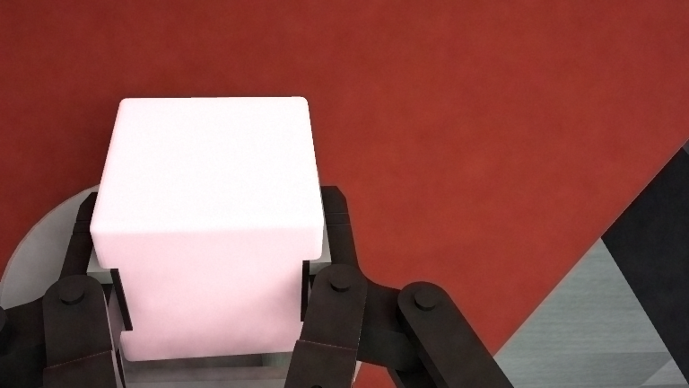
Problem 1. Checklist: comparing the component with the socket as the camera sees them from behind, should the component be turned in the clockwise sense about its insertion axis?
No
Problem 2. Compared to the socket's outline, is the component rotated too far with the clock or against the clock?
with
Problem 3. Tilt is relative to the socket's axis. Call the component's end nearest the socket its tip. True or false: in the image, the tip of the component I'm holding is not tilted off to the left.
True
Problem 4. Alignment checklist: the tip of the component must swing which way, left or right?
left
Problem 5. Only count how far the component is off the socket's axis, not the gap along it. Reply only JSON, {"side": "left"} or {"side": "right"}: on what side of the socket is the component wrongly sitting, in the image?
{"side": "right"}
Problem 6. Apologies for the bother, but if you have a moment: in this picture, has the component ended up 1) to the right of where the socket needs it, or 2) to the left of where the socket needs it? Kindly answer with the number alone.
1
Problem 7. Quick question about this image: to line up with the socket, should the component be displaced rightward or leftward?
It should be displaced leftward.
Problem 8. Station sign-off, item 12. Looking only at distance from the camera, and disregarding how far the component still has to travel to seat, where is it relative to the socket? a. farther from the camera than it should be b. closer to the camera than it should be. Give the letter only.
b
